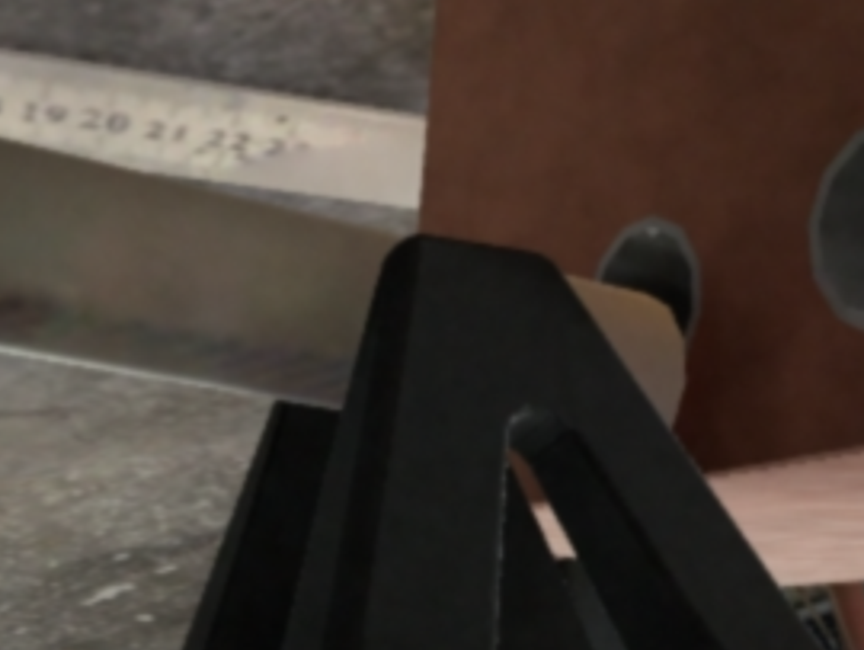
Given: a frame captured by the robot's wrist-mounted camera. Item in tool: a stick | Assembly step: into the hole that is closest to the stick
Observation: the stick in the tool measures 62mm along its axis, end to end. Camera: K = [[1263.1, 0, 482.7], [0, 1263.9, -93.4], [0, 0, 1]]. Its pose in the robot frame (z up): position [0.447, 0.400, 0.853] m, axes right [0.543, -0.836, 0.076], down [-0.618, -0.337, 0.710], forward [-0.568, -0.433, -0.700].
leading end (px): [635, 375]
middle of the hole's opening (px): [640, 307]
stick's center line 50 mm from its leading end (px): [78, 261]
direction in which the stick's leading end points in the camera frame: [0.85, 0.32, 0.43]
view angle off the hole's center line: 52°
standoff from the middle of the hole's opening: 2.8 mm
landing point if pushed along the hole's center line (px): [659, 380]

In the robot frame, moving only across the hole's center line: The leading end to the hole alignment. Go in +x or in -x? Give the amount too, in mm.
-x, 0.8 mm

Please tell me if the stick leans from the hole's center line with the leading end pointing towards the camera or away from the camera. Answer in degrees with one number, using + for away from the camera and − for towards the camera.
-1

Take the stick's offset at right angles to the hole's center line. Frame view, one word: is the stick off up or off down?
down

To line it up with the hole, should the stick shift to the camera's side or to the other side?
the other side

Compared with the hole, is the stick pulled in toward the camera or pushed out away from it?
Pulled in

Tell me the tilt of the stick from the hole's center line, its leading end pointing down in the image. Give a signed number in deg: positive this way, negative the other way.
-1

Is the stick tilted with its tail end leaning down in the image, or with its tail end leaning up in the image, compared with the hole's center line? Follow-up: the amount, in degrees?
down, 1°

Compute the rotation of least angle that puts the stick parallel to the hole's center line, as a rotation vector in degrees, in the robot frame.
[0, 0, -1]

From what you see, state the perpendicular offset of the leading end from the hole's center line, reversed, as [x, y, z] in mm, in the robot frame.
[-0.8, 0.0, -7.4]
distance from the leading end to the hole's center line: 7.4 mm
